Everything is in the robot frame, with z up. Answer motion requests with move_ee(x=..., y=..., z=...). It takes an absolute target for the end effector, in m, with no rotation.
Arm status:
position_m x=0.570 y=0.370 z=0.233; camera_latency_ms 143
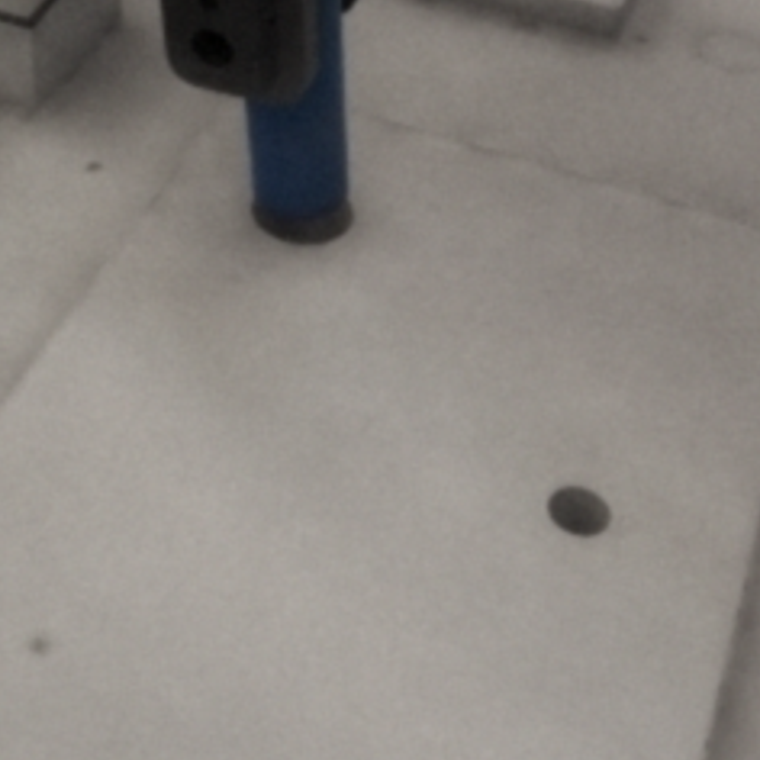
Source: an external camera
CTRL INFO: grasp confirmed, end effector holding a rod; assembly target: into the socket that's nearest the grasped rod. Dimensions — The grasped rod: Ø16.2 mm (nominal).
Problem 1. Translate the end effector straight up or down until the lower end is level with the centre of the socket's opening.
move_ee(x=0.570, y=0.370, z=0.229)
